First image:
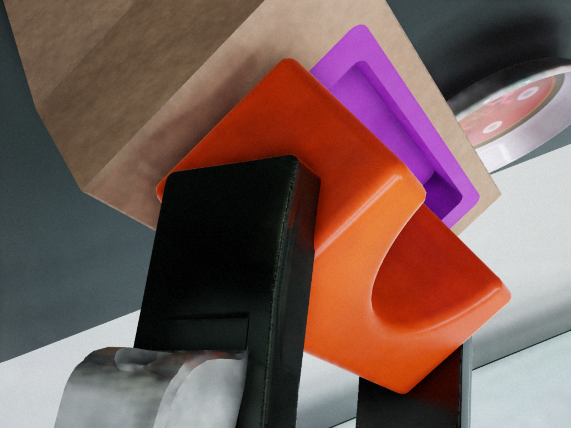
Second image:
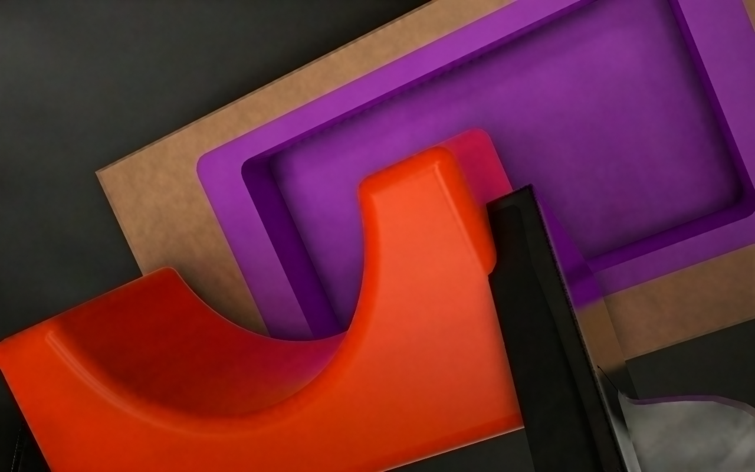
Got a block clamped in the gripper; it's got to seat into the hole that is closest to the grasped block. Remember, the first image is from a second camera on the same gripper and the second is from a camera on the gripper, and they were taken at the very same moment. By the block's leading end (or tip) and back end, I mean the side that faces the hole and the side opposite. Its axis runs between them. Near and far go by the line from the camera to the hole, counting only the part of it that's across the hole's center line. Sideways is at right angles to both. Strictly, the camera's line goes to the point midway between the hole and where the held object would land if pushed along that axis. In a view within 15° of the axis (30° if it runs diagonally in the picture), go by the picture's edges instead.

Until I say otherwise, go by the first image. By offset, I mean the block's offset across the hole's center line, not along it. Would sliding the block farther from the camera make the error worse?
No
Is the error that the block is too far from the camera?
No
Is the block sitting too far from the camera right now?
No
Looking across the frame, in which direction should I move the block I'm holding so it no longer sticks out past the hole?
To the right.
